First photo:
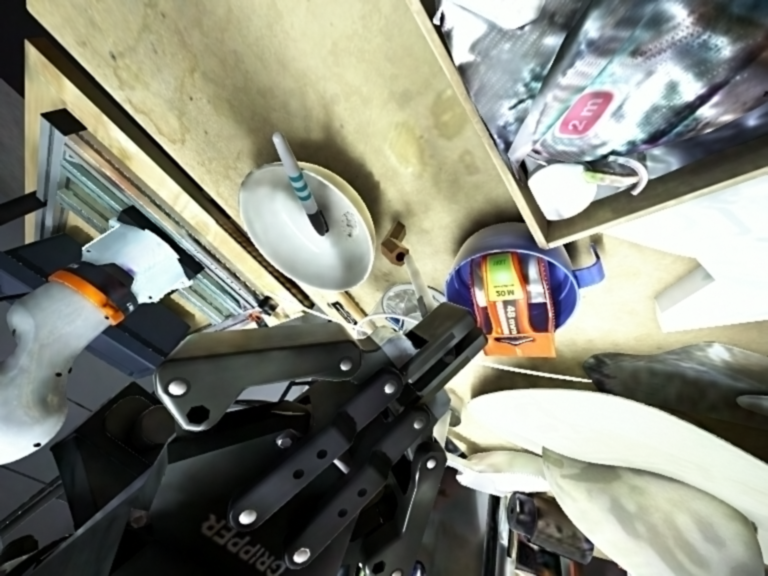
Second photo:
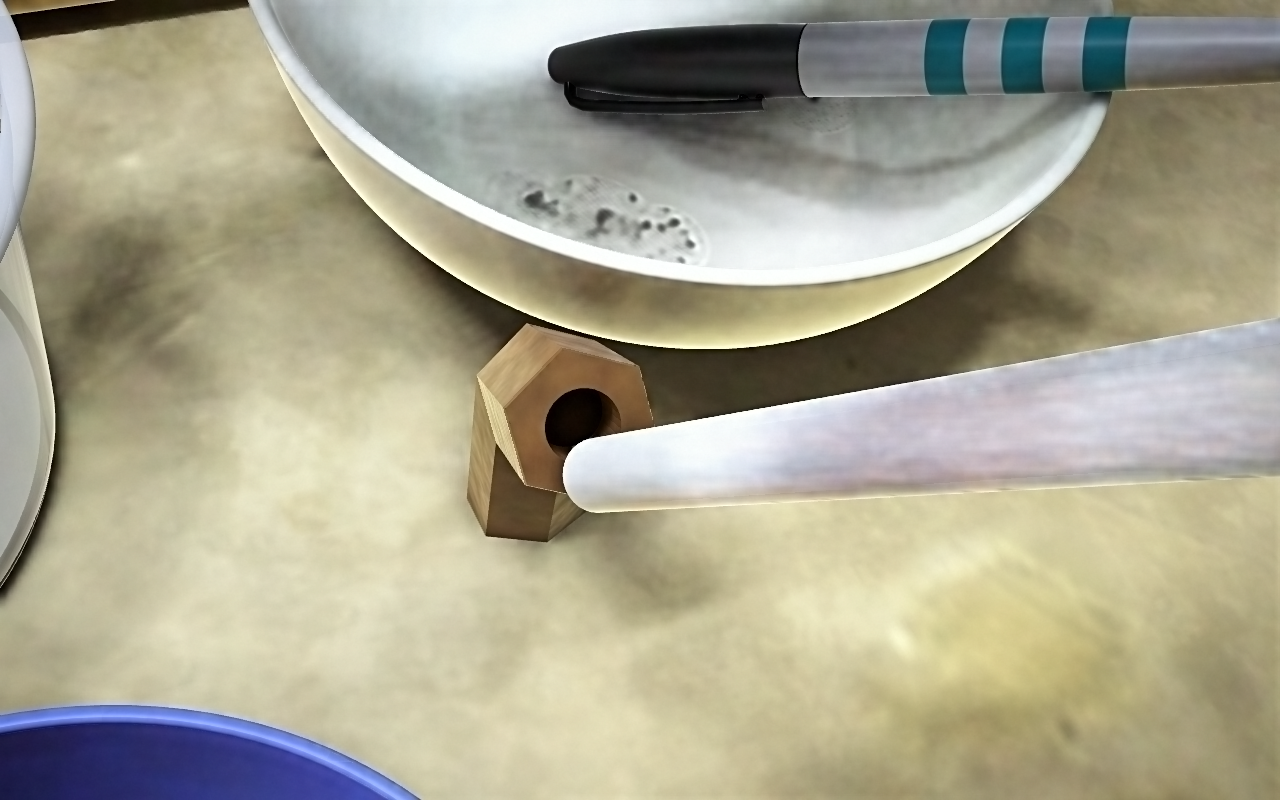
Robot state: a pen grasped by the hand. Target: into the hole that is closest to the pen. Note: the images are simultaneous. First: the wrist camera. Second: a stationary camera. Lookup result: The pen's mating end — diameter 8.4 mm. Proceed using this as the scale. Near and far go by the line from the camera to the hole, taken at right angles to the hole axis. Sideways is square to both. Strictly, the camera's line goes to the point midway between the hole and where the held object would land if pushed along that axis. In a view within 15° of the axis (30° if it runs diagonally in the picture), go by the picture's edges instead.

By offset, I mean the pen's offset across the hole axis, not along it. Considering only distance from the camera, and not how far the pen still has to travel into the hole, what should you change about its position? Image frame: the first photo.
Move it closer to the camera
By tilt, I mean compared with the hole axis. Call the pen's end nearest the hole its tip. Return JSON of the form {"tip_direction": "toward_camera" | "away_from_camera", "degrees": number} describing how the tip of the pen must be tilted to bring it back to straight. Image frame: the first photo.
{"tip_direction": "toward_camera", "degrees": 18.2}
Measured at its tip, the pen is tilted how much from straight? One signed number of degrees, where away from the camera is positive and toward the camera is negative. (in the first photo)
+18.2°
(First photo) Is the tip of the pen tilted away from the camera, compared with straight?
Yes
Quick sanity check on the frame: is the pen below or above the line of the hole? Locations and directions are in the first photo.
Above
